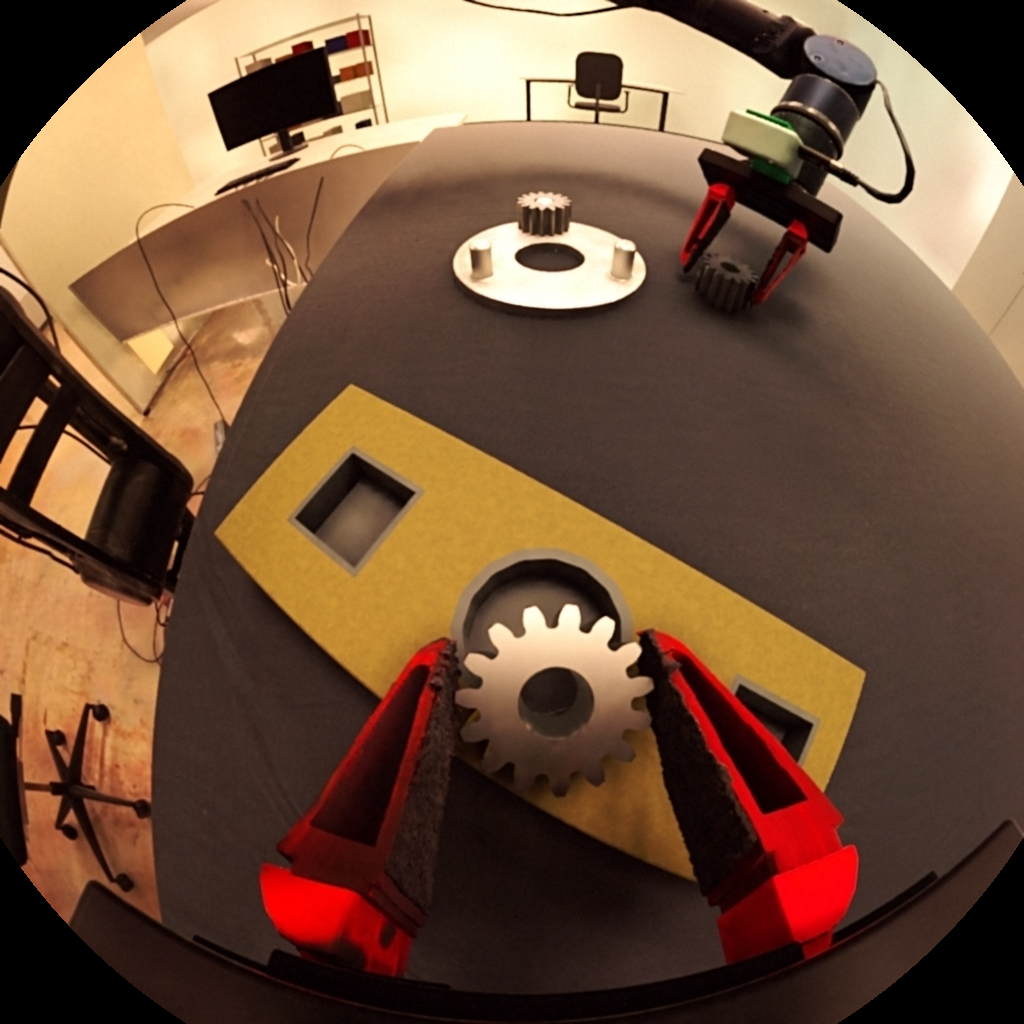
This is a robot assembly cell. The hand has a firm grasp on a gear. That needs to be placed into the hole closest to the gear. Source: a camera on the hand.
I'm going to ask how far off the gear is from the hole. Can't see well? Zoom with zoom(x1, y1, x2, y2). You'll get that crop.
zoom(350, 400, 790, 840)
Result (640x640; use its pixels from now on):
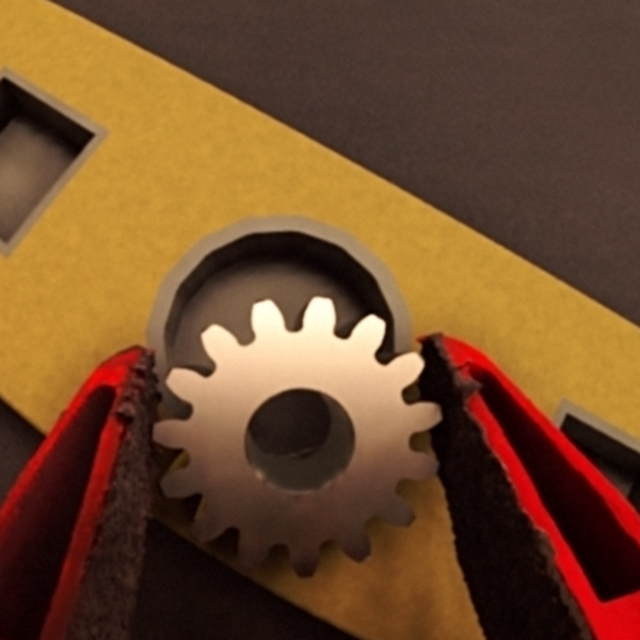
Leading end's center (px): (289, 421)
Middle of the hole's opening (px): (280, 339)
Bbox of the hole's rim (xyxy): [165, 230, 394, 453]
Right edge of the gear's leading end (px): (404, 415)
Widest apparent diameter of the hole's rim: 232 px
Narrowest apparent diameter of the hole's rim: 223 px
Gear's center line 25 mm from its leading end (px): (300, 441)
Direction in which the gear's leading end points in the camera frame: [0.03, 0.31, 0.95]

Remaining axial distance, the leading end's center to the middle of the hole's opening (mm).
Hard to tell from nearly end-on: about 0 to 8 mm. A side view would help.
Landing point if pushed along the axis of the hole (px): (288, 422)
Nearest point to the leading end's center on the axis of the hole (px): (281, 335)
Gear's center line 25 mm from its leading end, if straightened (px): (299, 412)

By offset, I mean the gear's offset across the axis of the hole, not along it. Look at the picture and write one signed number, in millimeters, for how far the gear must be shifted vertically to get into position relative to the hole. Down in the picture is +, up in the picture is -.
-16.2 mm

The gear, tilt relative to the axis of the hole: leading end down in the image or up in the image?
Up

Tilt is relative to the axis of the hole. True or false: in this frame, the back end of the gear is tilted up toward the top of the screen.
False
